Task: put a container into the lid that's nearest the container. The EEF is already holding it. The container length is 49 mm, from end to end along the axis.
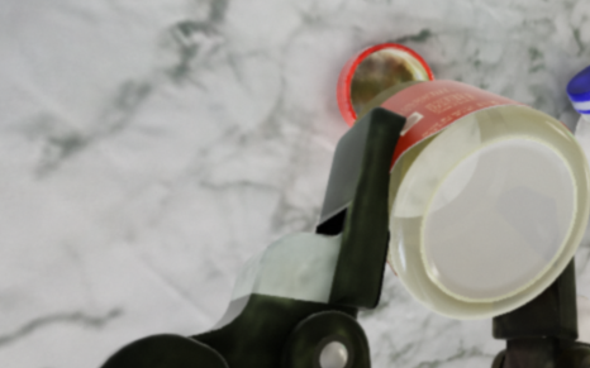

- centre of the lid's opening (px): (394, 93)
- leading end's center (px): (417, 151)
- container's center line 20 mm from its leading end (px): (445, 175)
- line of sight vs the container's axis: 27 deg
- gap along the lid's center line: 71 mm
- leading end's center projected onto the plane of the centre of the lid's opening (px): (339, 139)
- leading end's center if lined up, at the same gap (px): (489, 85)
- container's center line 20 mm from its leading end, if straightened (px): (454, 157)
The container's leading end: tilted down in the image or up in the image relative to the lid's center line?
up
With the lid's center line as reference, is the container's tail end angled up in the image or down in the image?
down
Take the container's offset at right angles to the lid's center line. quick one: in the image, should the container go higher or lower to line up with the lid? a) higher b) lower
a
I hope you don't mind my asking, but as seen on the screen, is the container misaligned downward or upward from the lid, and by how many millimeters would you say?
Downward, 20 mm
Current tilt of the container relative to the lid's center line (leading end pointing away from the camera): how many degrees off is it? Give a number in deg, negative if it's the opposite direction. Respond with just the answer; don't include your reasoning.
6
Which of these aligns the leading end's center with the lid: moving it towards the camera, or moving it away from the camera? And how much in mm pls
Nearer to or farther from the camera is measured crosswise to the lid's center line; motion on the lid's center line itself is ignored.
24 mm away
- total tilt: 14 deg
